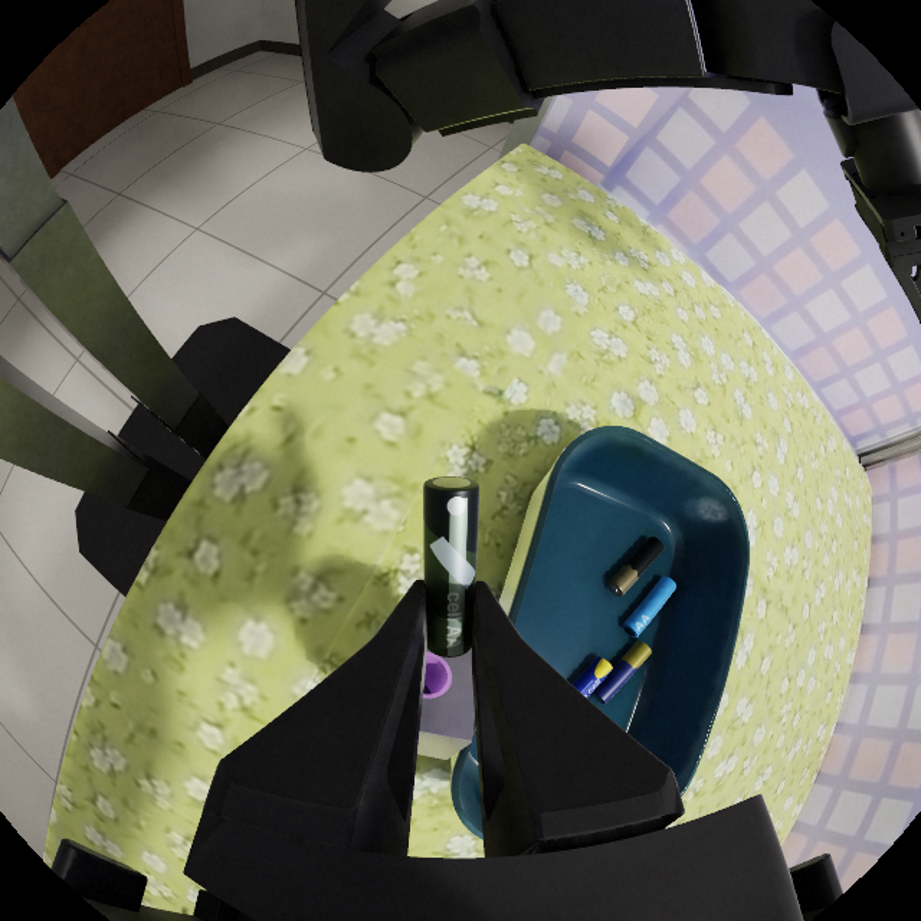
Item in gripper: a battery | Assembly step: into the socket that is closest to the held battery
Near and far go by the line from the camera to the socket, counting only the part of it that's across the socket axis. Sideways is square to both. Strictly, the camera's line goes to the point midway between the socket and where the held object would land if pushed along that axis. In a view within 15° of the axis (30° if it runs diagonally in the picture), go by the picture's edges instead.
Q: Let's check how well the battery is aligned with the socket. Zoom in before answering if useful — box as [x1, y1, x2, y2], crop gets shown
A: [300, 510, 580, 790]
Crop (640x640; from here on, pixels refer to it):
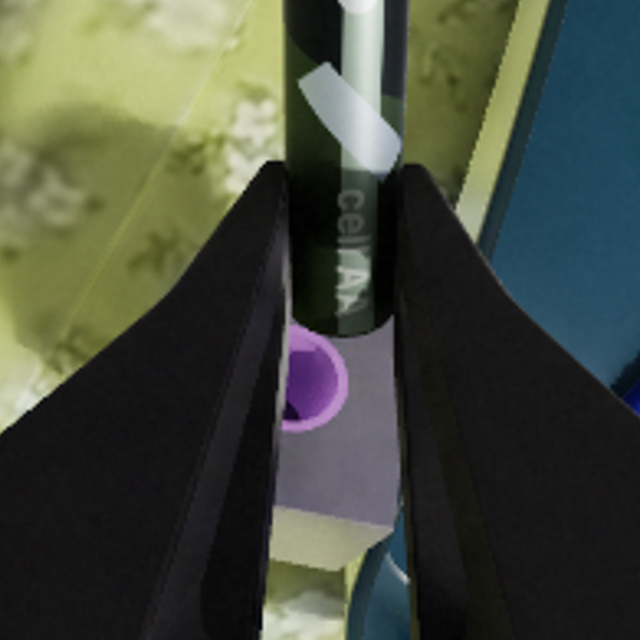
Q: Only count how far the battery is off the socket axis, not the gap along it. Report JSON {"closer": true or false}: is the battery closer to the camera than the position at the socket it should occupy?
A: {"closer": true}
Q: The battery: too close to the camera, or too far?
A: Too close
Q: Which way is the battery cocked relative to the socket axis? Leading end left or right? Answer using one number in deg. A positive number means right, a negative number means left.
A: +21
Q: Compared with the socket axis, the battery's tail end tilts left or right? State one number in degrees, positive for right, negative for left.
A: -21
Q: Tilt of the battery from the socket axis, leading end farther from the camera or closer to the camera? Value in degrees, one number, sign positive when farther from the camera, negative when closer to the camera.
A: -18
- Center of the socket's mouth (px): (289, 376)
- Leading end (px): (341, 314)
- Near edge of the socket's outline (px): (267, 415)
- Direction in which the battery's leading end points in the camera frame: [-0.02, 0.98, 0.21]
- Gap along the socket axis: 36.1 mm
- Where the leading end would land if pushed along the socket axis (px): (287, 407)
